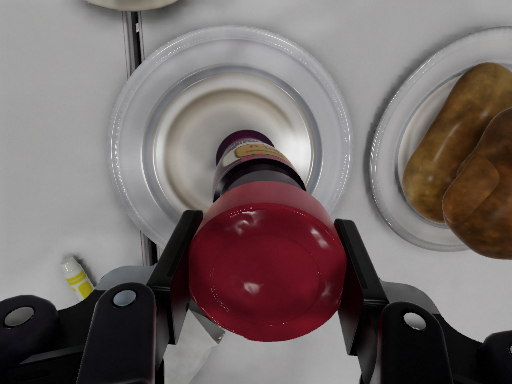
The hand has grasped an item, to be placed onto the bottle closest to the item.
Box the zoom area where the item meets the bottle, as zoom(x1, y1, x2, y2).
zoom(130, 100, 400, 370)
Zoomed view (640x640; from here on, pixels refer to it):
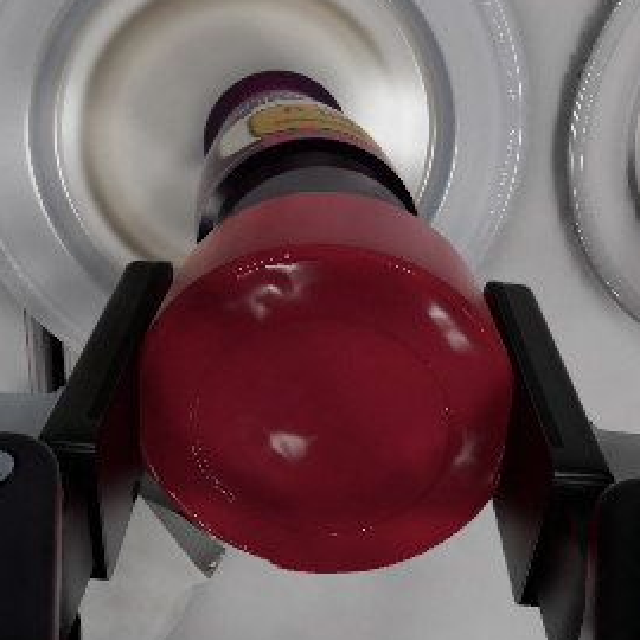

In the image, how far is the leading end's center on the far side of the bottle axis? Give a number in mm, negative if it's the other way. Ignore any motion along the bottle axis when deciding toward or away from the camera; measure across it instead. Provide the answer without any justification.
-2.6

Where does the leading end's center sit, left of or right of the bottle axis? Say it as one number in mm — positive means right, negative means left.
-2.5

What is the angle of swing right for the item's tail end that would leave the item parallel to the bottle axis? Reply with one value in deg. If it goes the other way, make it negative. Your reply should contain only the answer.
9

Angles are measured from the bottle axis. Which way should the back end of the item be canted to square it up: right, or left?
It should be canted right.

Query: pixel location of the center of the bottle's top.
(317, 270)

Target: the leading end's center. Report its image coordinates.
(324, 344)

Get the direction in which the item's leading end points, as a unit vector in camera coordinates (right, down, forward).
[0.06, -0.35, 0.94]

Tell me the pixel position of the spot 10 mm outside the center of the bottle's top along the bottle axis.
(324, 292)

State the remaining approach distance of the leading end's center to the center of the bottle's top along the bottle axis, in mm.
32.3 mm

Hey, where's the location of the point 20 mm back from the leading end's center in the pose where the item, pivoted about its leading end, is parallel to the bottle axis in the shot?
(346, 424)

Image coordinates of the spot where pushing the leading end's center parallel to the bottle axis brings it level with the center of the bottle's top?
(302, 262)

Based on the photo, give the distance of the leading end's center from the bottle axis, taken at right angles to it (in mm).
3.6 mm
